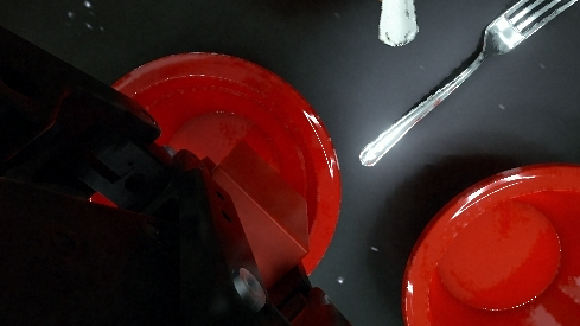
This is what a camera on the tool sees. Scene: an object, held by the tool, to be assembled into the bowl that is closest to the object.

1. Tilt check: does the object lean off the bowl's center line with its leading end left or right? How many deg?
0°

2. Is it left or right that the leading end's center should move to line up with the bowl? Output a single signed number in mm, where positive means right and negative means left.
-33.8

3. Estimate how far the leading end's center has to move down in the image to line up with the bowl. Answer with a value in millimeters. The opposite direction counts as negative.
10.2
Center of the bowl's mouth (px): (201, 193)
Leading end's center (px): (245, 199)
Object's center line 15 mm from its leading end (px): (239, 212)
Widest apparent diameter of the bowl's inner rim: 233 px
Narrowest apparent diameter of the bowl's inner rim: 218 px
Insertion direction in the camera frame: [0.06, -0.12, 0.99]
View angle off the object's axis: 25°
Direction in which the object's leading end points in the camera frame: [0.06, -0.12, 0.99]
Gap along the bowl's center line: 31.0 mm
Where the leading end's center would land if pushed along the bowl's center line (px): (253, 178)
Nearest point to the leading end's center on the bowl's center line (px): (182, 216)
